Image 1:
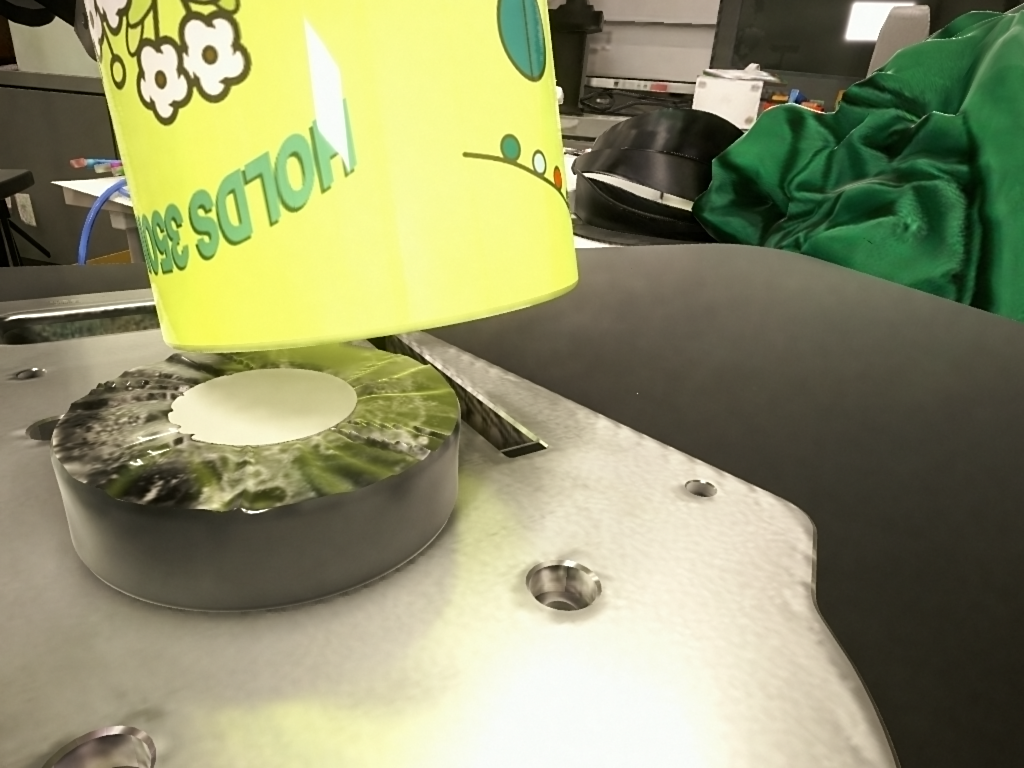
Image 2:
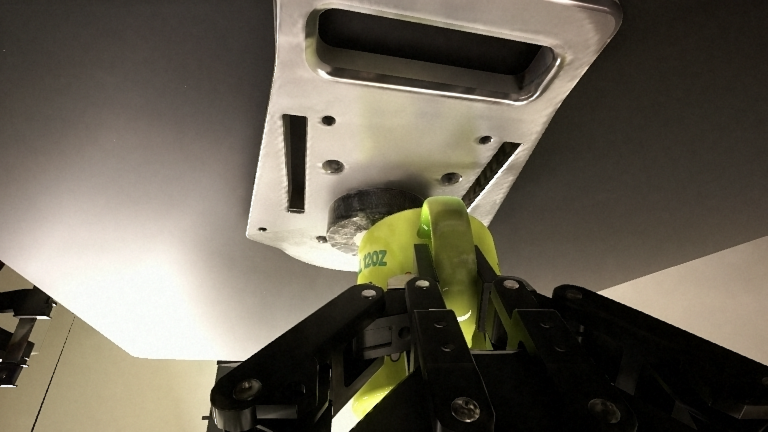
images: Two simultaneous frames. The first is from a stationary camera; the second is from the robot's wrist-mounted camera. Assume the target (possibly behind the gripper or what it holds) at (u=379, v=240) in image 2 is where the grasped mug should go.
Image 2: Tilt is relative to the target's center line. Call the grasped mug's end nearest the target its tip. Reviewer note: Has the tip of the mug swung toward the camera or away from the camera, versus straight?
The tip has swung 14° away from the camera.
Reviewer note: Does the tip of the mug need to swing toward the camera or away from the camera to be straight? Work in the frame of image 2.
The tip needs to swing 14° toward the camera.
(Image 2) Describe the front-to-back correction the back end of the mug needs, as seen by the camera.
Leaning away from the camera
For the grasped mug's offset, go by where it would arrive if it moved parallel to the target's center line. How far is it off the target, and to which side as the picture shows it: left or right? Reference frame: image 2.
29.5 mm to the right
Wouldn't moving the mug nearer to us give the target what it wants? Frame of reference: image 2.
No
